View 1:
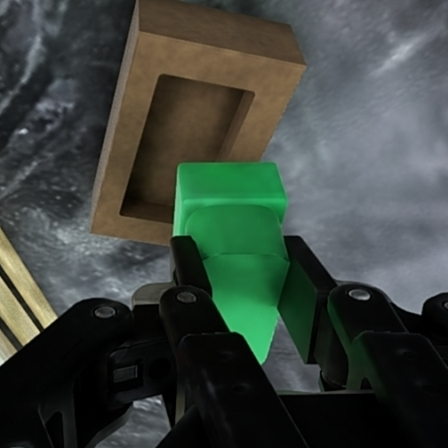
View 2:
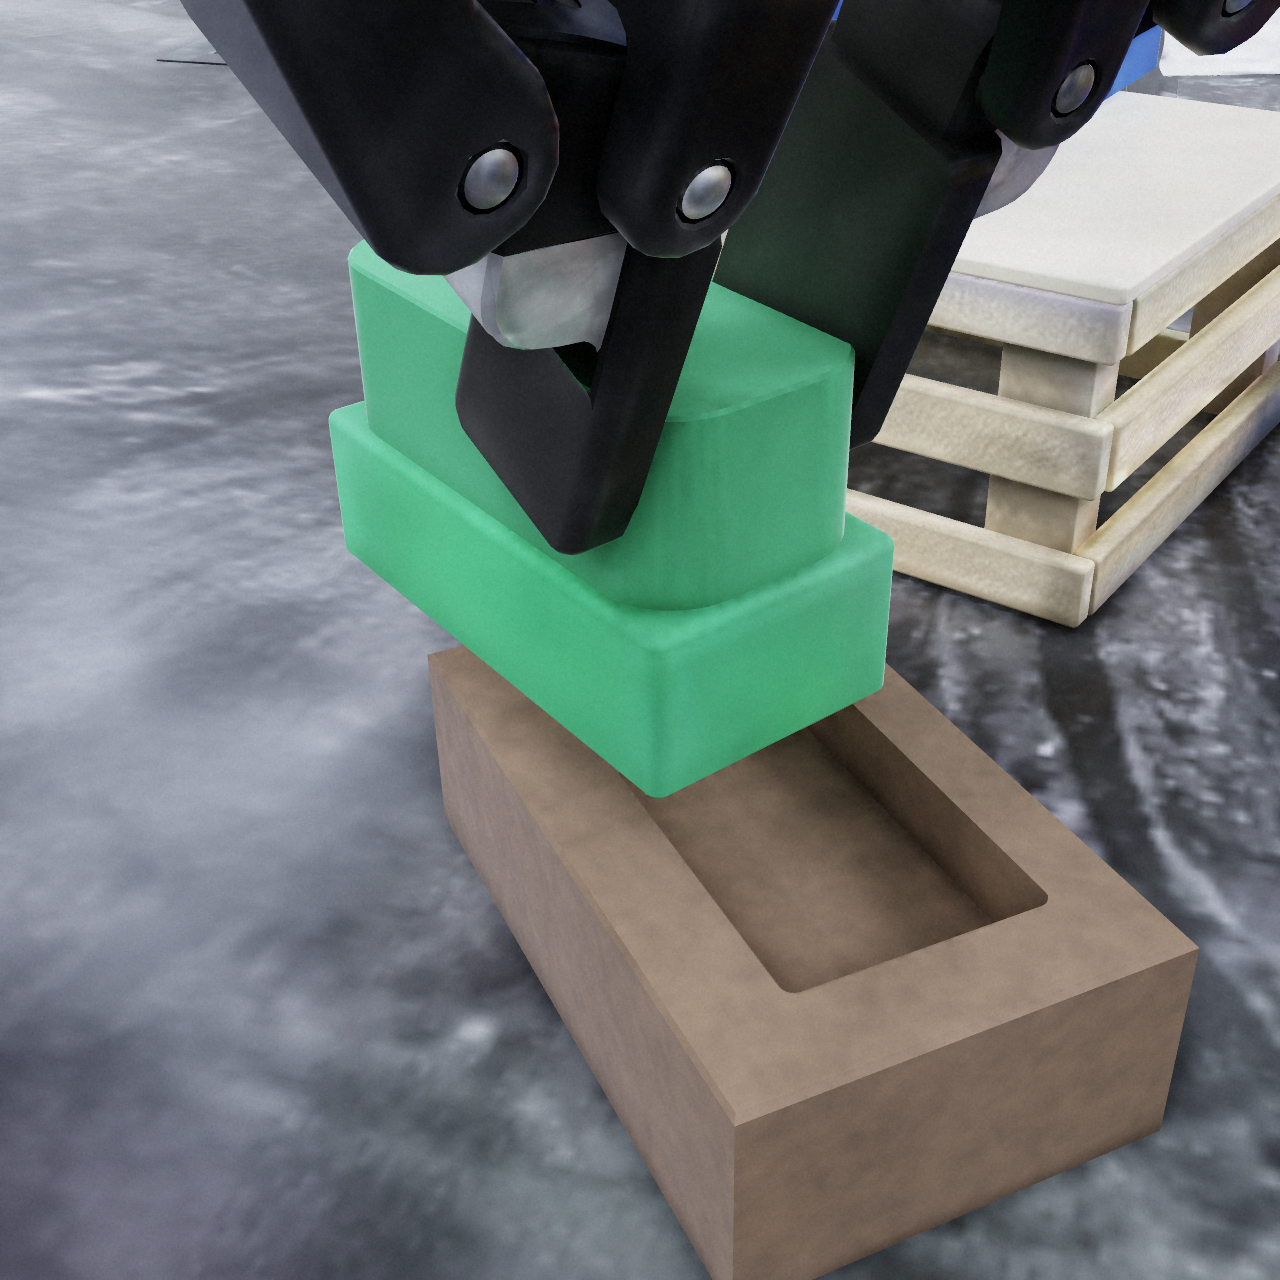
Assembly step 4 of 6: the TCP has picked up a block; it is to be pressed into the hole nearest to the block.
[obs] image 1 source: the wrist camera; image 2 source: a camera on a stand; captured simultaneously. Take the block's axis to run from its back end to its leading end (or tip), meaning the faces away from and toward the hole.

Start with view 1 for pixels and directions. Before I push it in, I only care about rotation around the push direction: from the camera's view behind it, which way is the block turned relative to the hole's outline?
Counterclockwise
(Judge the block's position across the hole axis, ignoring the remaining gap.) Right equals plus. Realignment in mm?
-9.8 mm
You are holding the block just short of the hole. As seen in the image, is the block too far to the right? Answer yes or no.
Yes
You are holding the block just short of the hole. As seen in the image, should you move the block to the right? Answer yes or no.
No
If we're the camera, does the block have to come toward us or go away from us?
toward us
